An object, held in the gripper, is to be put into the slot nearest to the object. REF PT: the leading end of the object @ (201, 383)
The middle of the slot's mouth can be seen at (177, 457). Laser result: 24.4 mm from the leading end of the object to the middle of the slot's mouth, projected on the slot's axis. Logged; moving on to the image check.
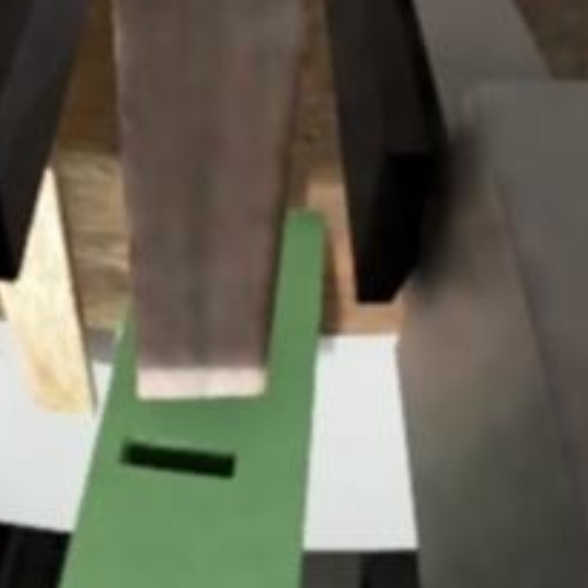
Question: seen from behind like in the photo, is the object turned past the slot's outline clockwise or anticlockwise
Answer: anticlockwise
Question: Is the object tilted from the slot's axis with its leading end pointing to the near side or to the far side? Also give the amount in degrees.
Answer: near side, 1 degree
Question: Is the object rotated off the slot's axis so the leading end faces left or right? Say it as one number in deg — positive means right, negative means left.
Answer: -1
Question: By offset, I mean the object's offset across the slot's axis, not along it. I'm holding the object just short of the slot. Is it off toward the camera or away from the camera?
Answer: It's off away from the camera.
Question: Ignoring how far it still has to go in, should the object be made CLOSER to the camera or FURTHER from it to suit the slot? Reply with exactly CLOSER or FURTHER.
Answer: CLOSER
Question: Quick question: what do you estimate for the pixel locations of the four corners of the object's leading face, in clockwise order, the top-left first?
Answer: (138, 370), (261, 366), (264, 394), (139, 399)
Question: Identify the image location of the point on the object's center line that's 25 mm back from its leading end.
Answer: (203, 292)
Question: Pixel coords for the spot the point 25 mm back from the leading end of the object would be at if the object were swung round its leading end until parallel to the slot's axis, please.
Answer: (200, 294)
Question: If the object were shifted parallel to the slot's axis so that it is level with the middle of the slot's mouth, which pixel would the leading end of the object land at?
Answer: (201, 448)
